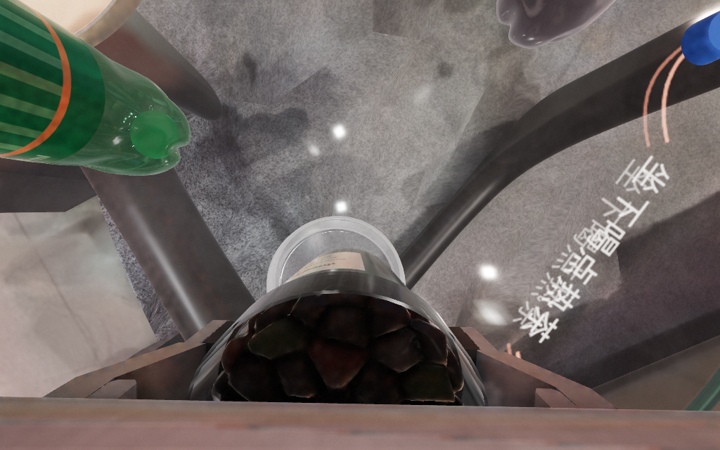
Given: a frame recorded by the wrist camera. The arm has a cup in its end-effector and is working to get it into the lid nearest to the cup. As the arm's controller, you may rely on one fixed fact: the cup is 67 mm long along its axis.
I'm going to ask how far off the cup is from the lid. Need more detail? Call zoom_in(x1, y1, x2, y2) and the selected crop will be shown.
zoom_in(220, 180, 480, 440)
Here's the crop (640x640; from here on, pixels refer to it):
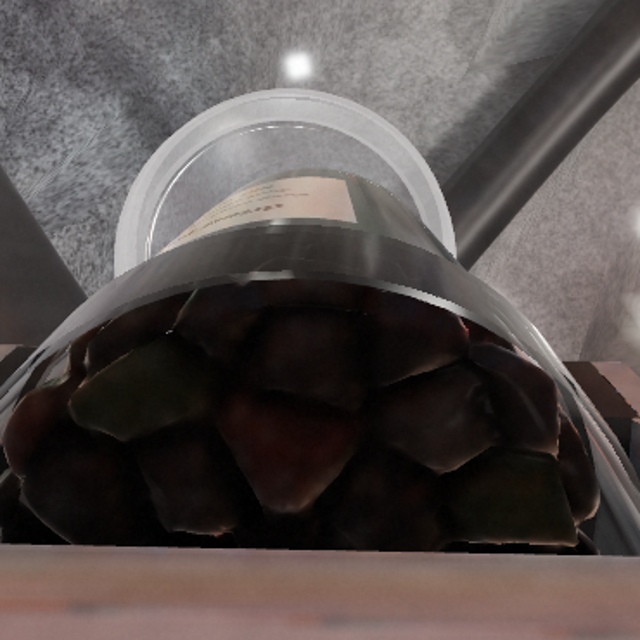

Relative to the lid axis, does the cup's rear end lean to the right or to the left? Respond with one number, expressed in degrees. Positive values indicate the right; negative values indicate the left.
2

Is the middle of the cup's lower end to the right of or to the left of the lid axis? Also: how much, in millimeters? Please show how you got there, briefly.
Leading end at (313,292), lid at (285,266)
Gap along the axis ≈ 2.9 mm
Pushed straight in, it lands at (314,287)
Its miss has a component of 32.5 px to the right
Scale that way ≈ 5.0 px/mm
Offset = 32.5 / 5.0 = 6.5 mm
Final answer: Right, 6.5 mm

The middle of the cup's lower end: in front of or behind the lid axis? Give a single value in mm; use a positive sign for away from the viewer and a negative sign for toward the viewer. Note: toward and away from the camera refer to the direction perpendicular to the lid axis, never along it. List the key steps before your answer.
Leading end at (313,292), lid at (285,266)
Gap along the axis ≈ 2.9 mm
Pushed straight in, it lands at (314,287)
Its miss has a component of 15.2 px away from the viewer
Scale that way ≈ 4.89 px/mm
Offset = 15.2 / 4.89 = 3.1 mm
Final answer: 3.1

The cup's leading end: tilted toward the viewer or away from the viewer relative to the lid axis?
Toward

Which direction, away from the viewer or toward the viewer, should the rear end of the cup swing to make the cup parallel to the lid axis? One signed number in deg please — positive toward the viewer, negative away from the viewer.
4
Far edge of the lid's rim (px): (257,408)
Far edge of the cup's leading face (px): (289,409)
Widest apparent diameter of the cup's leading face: 259 px
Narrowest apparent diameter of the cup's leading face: 243 px
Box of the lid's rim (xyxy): [135, 117, 432, 410]
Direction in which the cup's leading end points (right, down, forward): [-0.02, -0.14, 0.99]
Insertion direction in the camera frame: [-0.01, -0.07, 1.00]
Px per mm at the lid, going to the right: 5.0
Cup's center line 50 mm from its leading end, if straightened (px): (293,452)
